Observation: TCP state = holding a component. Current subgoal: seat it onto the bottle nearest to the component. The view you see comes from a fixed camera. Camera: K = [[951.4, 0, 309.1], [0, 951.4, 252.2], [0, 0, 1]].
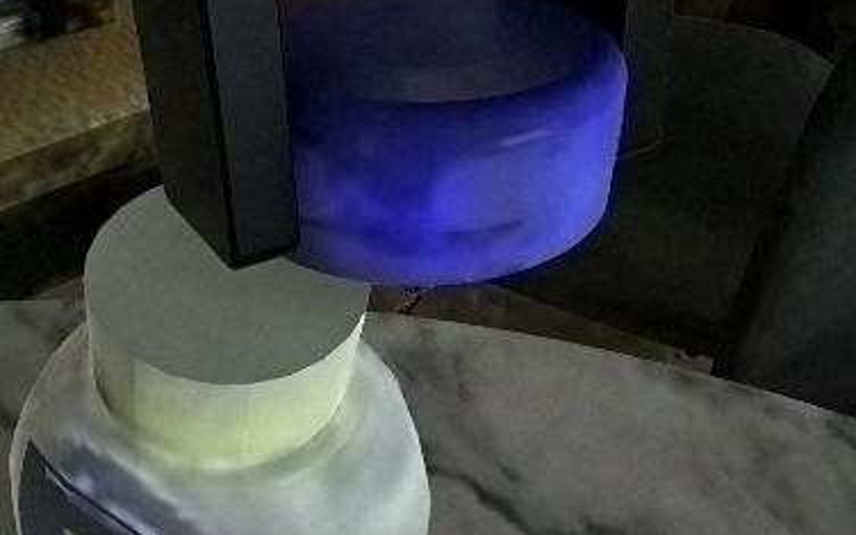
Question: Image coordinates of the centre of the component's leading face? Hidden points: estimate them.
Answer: [420, 189]
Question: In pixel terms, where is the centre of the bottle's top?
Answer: [230, 267]
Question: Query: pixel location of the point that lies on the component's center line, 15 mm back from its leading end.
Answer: [421, 58]
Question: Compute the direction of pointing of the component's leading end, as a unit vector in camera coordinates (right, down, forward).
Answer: [0.05, 0.85, 0.53]
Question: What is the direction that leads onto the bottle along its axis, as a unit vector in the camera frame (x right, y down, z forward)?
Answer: [-0.09, 0.69, 0.72]
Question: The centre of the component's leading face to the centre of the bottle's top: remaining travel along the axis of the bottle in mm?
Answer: 19.9 mm
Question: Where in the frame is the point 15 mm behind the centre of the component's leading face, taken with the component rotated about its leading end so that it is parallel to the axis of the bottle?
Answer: [447, 77]
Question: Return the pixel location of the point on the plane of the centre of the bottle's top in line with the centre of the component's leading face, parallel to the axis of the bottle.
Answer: [392, 306]
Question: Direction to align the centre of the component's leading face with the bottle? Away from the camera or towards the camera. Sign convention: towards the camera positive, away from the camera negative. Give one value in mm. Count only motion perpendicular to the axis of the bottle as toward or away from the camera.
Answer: -2.6
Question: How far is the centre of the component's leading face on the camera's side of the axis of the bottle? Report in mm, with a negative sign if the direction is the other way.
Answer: 2.6
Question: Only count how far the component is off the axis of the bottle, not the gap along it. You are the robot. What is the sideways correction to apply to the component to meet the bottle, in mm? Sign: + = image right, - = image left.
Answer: -20.9 mm
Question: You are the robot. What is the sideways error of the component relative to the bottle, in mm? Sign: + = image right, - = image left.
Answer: +20.9 mm
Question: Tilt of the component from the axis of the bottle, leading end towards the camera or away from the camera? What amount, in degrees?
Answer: towards, 14°
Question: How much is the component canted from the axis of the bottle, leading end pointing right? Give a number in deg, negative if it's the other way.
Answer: 10
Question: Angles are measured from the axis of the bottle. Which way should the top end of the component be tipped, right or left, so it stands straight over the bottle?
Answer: It should be tipped right.
